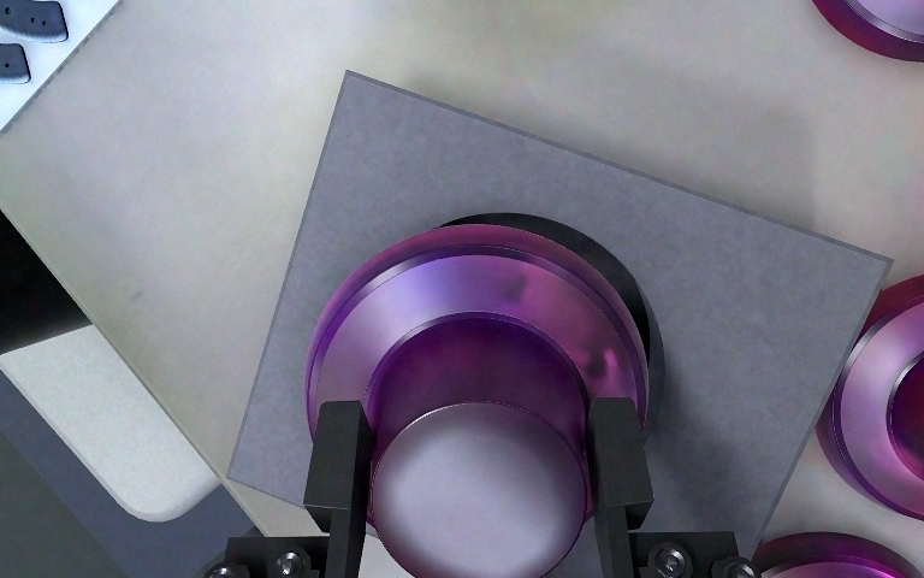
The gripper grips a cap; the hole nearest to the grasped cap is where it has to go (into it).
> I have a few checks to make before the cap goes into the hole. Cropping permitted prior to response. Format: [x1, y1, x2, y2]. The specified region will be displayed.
[240, 8, 810, 578]
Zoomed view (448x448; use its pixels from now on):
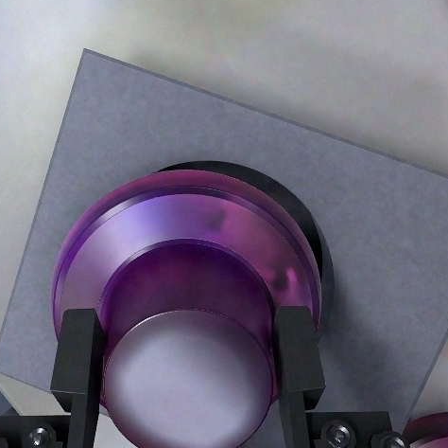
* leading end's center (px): (185,304)
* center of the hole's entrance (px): (206,285)
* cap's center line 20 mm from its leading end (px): (186,334)
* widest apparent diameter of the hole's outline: 249 px
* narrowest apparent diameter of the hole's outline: 238 px
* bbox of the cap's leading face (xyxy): [51, 169, 321, 423]
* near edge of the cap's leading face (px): (227,175)
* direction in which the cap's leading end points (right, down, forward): [0.01, -0.24, 0.97]
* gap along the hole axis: 18.1 mm
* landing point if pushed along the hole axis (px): (191,286)
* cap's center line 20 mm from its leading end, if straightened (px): (176,328)
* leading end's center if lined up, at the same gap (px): (202,302)

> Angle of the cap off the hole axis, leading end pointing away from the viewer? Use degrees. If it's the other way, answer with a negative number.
-2

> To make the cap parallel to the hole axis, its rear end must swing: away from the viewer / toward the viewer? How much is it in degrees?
2 degrees toward

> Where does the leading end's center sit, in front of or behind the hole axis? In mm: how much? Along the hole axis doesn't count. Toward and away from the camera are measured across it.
2.1 mm behind

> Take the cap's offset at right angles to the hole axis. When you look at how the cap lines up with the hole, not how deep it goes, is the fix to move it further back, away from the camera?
No
